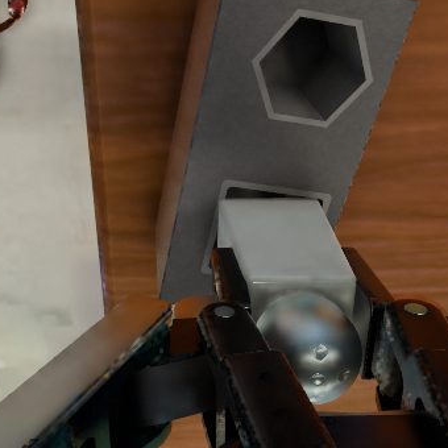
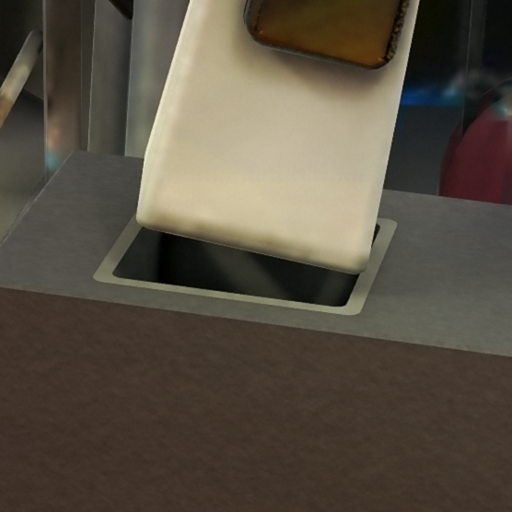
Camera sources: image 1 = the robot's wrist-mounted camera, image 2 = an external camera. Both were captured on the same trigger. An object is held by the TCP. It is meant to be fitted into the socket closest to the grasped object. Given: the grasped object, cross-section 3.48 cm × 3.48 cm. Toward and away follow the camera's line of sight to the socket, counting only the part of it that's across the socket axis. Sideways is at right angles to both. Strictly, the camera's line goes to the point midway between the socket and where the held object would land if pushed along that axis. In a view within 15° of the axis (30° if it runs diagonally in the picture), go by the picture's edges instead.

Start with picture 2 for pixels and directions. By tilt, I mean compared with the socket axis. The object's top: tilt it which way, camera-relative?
Toward the camera.

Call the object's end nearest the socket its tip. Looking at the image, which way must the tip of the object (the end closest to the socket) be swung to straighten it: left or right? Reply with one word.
right

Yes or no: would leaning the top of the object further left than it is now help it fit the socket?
yes
